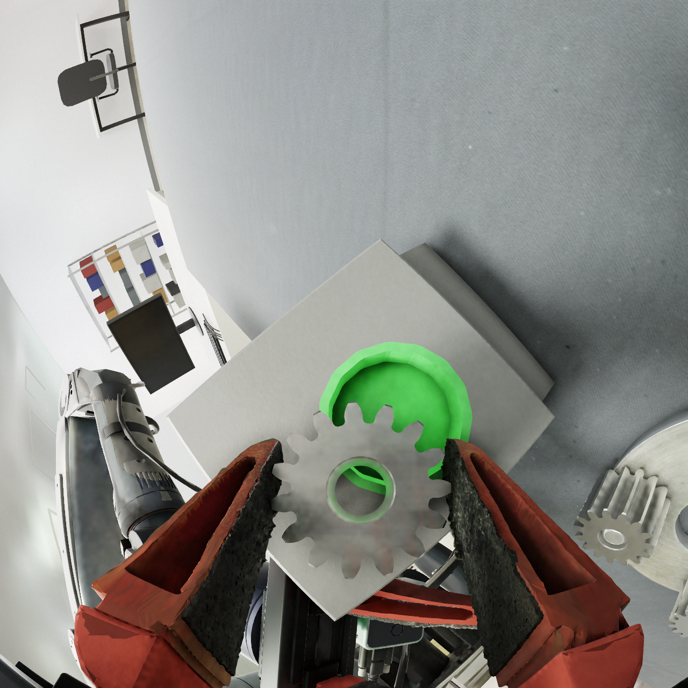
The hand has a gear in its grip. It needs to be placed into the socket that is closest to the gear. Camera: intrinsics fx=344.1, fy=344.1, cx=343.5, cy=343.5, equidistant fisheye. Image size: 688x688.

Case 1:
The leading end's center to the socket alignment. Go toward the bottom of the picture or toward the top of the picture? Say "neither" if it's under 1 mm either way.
up

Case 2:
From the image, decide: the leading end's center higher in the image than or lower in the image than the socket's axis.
lower

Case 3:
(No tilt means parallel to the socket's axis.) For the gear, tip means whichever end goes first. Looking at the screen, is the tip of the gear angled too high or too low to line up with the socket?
Too low

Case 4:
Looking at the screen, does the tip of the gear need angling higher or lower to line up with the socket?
Higher

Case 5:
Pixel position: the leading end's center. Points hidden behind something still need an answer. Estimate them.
[360, 490]

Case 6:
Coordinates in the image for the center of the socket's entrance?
[397, 417]

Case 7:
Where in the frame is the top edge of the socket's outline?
[394, 350]

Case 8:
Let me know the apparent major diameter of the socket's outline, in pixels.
135 px

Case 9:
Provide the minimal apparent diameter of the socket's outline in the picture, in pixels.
134 px

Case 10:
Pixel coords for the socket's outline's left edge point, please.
[327, 418]

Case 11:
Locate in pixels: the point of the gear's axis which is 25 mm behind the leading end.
[360, 490]

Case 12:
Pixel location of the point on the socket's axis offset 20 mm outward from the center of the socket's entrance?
[405, 412]

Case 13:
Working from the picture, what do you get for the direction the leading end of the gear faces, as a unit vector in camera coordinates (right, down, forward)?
[0.05, 0.41, 0.91]

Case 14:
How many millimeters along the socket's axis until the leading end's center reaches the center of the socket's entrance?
Can't tell exactly when looking along the axis: about 0 to 10 mm. A side view would help.

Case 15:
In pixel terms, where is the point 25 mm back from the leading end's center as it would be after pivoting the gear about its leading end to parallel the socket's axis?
[361, 505]

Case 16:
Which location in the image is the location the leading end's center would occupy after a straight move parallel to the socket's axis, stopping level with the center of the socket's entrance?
[360, 488]
